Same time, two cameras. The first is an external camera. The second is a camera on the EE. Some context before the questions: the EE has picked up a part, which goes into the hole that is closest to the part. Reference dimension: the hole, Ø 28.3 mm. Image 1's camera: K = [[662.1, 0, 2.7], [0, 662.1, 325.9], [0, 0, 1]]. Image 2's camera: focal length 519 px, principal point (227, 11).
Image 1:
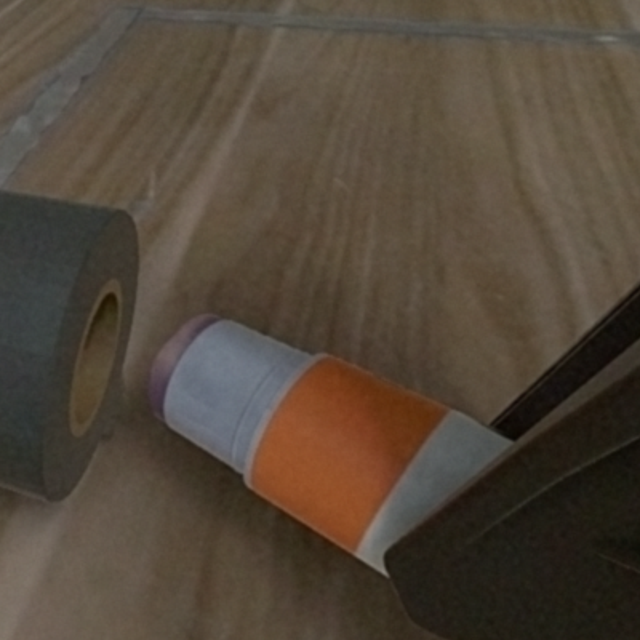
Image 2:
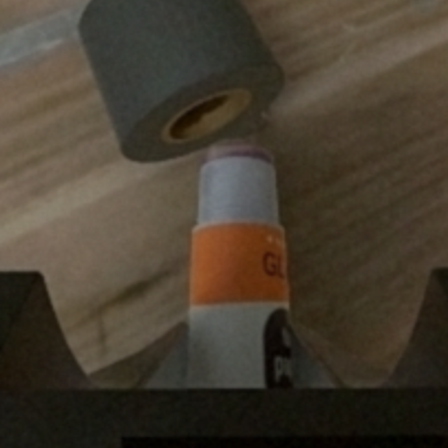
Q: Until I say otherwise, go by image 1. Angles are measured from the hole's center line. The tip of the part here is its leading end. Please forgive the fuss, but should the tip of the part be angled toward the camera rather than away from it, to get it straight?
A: Yes
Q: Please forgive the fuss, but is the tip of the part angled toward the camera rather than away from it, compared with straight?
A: No
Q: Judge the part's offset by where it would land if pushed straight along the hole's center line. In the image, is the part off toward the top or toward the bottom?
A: Top
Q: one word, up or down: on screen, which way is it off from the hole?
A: up
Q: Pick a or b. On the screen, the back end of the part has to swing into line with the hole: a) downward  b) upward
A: b
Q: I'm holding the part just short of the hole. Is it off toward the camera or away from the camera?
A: It's off away from the camera.
